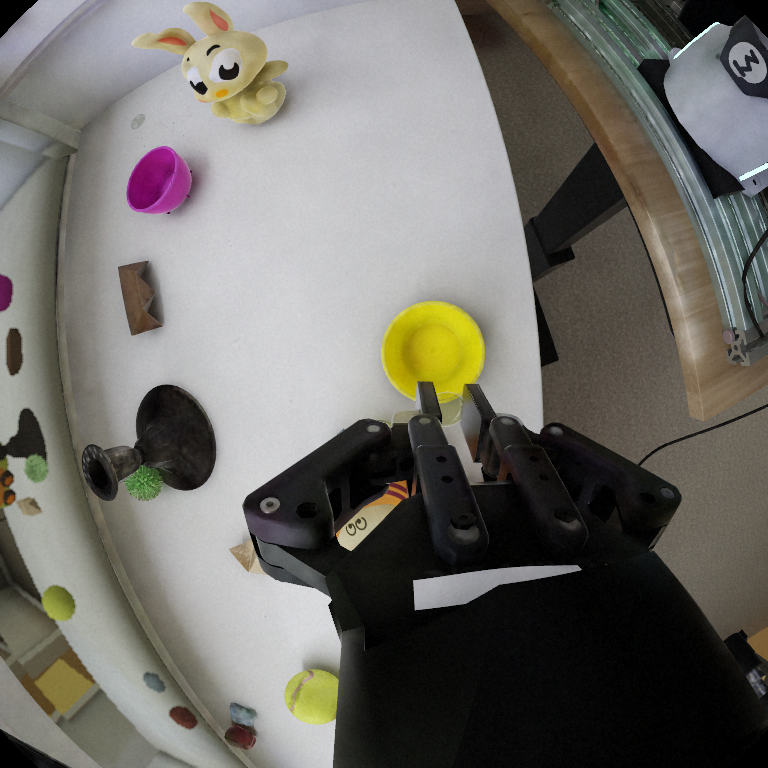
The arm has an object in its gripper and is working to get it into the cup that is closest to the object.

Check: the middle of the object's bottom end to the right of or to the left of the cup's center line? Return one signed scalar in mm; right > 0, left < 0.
6.1
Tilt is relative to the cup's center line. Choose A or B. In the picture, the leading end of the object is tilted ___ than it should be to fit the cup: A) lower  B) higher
B
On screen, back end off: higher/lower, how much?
Lower, 24°
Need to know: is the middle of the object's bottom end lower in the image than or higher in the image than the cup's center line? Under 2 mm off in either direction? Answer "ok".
Lower
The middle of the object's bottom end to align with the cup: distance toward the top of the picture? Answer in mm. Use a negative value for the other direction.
25.3
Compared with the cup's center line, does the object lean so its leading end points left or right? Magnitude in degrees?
Left, 6°
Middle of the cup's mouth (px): (433, 352)
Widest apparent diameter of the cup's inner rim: 97 px
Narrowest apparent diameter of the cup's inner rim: 95 px
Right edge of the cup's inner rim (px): (481, 353)
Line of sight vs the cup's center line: 2°
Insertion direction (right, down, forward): [0.13, -0.13, 0.98]
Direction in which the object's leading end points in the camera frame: [0.01, -0.53, 0.85]
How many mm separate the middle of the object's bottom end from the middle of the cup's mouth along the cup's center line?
Hard to tell when looking along the axis: probably 21 to 42 mm. A look from the side would settle it.
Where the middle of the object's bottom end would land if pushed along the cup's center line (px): (443, 397)
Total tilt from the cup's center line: 25°
